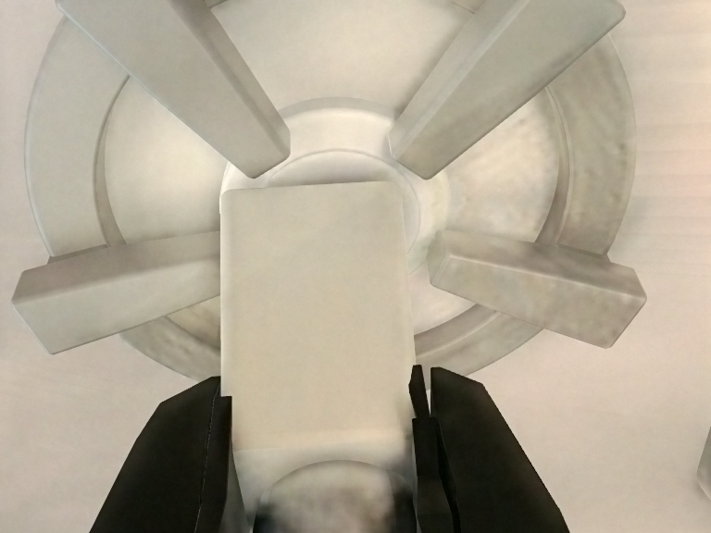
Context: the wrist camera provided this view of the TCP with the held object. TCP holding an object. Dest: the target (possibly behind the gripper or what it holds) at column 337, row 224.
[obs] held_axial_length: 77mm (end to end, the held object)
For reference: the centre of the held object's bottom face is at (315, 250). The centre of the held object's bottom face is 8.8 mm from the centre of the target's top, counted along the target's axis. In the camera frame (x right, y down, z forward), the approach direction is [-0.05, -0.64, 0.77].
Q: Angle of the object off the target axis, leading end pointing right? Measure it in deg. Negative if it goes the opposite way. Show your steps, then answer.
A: Leading end at (315, 250)
50 mm back along its center line: (324, 459)
If it were straight, that would be at (320, 445)
The difference has a component of 3.5 px right
At about 6.23 px/mm, that's 3.5 / 6.23 = 0.6 mm
Its tail end leans asin(0.6 / 50) = 1° that way, so its leading end points left
Final answer: -1
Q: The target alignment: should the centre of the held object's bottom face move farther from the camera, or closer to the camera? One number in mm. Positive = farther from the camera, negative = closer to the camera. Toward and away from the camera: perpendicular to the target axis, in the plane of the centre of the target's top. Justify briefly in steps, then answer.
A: Leading end at (315, 250), target at (337, 224)
Gap along the axis ≈ 8.8 mm
Pushed straight on, it lands at (314, 224)
Its miss has a component of 0.8 px closer to the camera
Scale that way ≈ 3.75 px/mm
Offset = 0.8 / 3.75 = 0.2 mm
Final answer: 0.2
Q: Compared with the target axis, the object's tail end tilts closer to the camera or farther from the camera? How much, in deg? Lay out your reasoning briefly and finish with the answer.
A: If it were straight, the object would be seen about 39° from end-on
It's seen about 43° from end-on
Its tail end leans 43 - 39 = 4° farther from the camera, so its leading end points closer to the camera
Final answer: 4 degrees farther
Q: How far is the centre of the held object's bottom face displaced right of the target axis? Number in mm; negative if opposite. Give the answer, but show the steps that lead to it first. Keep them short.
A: Leading end at (315, 250), target at (337, 224)
Gap along the axis ≈ 8.8 mm
Pushed straight on, it lands at (314, 224)
Its miss has a component of 22.6 px left
Scale that way ≈ 4.68 px/mm
Offset = 22.6 / 4.68 = 4.8 mm
Final answer: -4.8
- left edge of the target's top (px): (251, 227)
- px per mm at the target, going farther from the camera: 3.7
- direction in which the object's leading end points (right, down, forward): [-0.07, -0.69, 0.72]
